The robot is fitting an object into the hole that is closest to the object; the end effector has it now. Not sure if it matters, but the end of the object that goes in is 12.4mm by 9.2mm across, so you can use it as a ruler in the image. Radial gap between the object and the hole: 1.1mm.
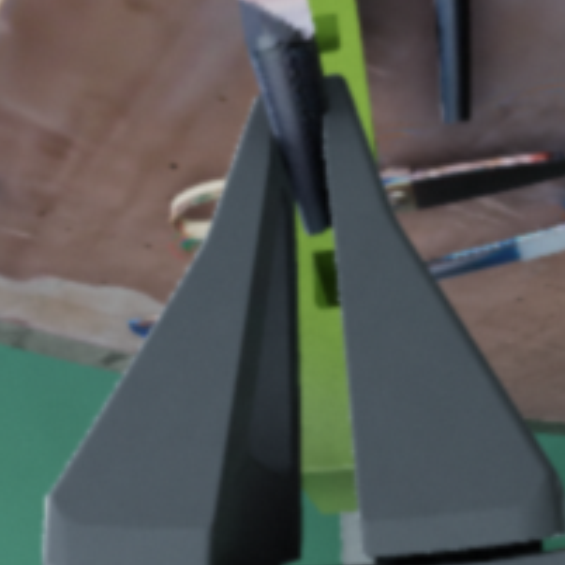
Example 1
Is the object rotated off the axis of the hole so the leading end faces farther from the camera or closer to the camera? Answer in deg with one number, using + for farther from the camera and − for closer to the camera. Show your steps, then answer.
If it were straight, the object would be seen about 32° from end-on
It's seen about 29° from end-on
Its rear end leans 32 - 29 = 3° closer to the camera, so its leading end points farther from the camera
Answer: 3

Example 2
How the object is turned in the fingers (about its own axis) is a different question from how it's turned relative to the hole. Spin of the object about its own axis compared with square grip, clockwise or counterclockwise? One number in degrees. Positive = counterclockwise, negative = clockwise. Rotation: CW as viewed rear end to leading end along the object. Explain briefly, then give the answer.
Across its leading end, its midline runs from (300, 210) to (347, 200)
Square in the fingers, that would run from (300, 208) to (348, 203)
So it's rolled about 7° counterclockwise
Answer: 7

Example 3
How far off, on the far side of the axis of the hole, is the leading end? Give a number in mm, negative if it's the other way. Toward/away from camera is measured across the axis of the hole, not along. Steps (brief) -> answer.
Leading end at (324, 205), hole at (338, 277)
Gap along the axis ≈ 31.8 mm
Pushed straight in, it lands at (341, 277)
Its miss has a component of 0.4 px closer to the camera
Scale that way ≈ 3.95 px/mm
Offset = 0.4 / 3.95 = 0.1 mm
Answer: -0.1

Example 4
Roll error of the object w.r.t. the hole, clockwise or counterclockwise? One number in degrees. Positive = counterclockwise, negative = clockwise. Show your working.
Across its leading end, its midline runs from (300, 210) to (347, 200)
Matched to the hole, that would run from (300, 208) to (348, 202)
So it's rolled about 6° counterclockwise
Answer: 6
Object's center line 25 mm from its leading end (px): (306, 135)
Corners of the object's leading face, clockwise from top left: (296, 185), (342, 175), (353, 227), (305, 237)
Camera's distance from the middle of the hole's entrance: 18.5 cm
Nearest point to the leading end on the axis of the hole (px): (321, 206)
